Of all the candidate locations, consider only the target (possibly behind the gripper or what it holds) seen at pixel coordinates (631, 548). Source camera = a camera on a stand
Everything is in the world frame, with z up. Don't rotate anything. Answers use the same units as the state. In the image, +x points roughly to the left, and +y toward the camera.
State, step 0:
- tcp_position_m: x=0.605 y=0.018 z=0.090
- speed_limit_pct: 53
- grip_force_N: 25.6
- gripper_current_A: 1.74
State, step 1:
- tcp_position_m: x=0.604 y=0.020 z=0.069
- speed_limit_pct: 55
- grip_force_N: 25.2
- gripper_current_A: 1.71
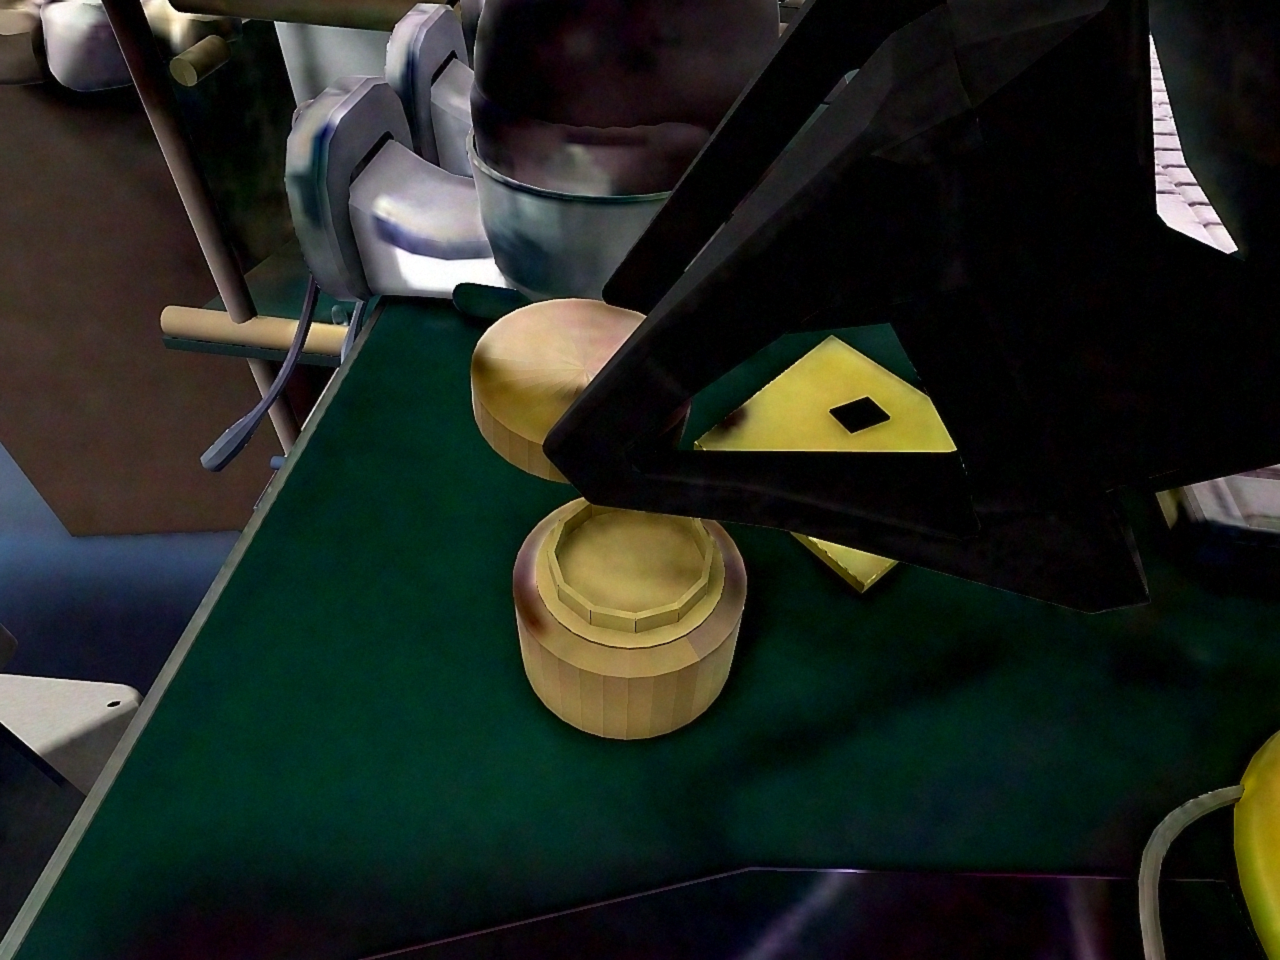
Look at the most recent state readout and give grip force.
25.2 N
